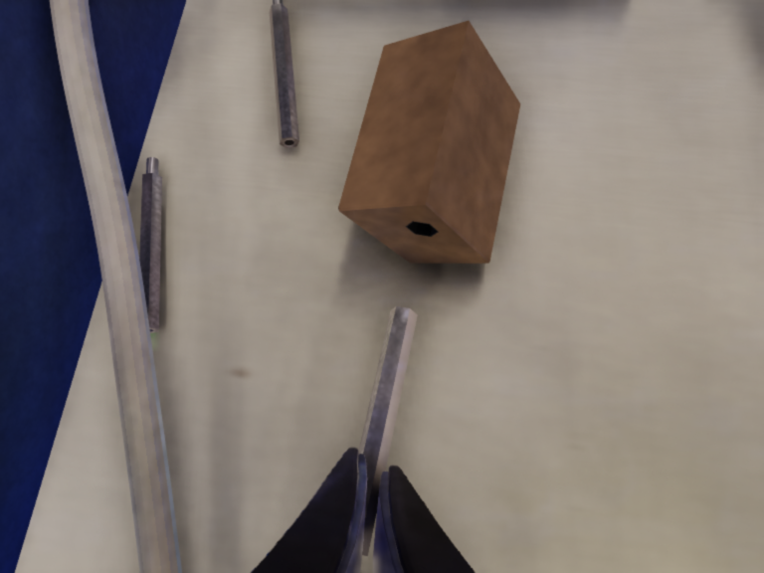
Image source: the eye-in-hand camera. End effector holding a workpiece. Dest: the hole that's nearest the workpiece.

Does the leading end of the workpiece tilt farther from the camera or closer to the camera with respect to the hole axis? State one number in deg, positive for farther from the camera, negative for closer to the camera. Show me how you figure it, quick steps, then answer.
If it were straight, the workpiece would be seen about 77° from end-on
It's seen about 69° from end-on
Its back end leans 77 - 69 = 8° closer to the camera, so its leading end points farther from the camera
Answer: 8

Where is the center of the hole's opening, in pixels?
(422, 229)

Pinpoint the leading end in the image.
(404, 312)

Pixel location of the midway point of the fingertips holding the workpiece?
(364, 491)

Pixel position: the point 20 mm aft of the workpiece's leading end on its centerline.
(382, 410)

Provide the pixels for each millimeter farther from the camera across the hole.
1.8

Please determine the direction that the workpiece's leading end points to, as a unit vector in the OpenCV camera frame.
[0.21, -0.89, 0.40]

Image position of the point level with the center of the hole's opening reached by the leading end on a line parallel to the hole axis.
(423, 230)

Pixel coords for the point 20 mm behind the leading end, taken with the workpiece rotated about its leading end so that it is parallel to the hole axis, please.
(380, 412)
